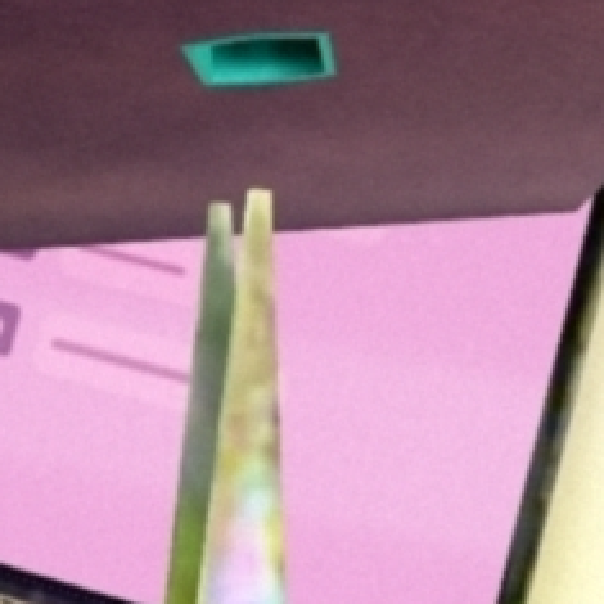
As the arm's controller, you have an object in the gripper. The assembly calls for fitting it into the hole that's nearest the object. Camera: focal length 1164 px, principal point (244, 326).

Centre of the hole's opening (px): (262, 60)
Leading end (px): (239, 195)
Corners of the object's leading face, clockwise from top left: (207, 201), (252, 186), (274, 189), (228, 203)
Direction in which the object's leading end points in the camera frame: [0.04, -1.00, 0.07]
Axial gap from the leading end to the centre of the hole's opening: 5.6 mm
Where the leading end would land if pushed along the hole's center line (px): (235, 107)

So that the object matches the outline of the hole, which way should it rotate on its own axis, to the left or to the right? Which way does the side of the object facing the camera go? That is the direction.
Left

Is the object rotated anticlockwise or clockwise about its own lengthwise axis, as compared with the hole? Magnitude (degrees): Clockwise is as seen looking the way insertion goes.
35° clockwise

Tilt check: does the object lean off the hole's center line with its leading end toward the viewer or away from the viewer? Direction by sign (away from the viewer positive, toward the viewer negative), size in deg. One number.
+1

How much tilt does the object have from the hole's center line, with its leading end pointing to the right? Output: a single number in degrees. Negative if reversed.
+5

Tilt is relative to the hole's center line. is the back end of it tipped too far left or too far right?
left

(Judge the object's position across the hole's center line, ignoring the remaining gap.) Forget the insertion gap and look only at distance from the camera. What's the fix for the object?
Move it toward the camera.

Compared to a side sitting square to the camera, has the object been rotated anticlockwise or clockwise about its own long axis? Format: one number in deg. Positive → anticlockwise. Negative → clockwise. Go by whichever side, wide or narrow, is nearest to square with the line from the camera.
-27
